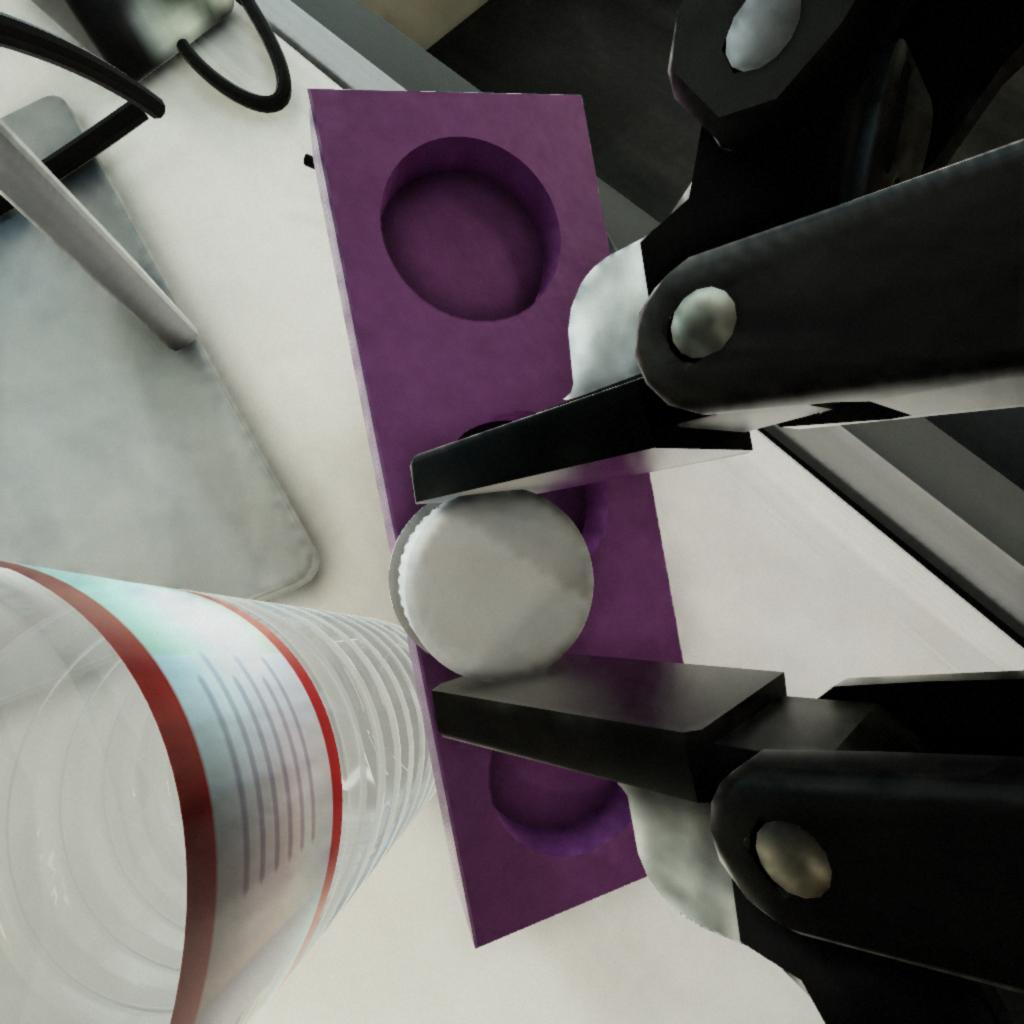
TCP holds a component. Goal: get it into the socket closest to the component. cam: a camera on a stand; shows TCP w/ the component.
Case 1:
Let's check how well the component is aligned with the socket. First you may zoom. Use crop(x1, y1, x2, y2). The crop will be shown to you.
crop(270, 370, 830, 930)
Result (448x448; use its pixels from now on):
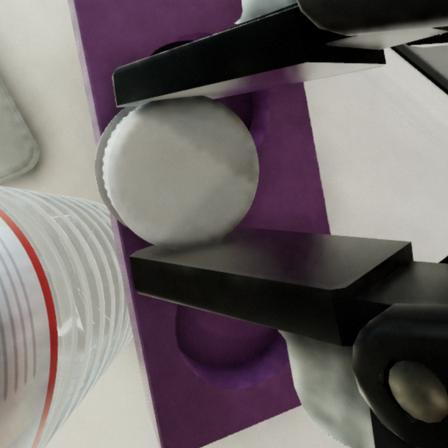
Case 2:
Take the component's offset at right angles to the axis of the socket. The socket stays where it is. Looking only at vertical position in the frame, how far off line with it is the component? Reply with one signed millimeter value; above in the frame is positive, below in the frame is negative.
-12.2 mm
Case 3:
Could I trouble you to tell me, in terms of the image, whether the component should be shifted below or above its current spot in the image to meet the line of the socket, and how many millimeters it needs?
Above, 12.2 mm
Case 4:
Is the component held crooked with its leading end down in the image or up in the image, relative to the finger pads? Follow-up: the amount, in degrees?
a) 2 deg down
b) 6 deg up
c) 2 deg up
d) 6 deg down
c
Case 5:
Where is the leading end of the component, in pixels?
(166,164)
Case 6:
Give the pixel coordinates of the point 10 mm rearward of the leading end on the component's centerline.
(178,168)
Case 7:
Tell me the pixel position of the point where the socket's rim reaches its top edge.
(204,32)
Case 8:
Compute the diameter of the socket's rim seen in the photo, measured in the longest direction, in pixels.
146
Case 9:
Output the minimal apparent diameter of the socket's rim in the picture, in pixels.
137
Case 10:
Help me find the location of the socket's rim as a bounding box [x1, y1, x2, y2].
[132, 32, 270, 177]
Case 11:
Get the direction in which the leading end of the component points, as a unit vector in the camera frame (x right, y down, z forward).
[-0.27, 0.04, 0.96]
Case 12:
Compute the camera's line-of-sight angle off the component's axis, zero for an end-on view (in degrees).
13
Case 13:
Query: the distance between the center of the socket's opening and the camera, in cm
10.3 cm
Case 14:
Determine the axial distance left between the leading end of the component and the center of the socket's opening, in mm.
11.8
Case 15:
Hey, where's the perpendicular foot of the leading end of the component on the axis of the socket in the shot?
(222,103)
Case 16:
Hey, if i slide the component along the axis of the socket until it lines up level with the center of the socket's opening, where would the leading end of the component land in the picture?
(153,160)
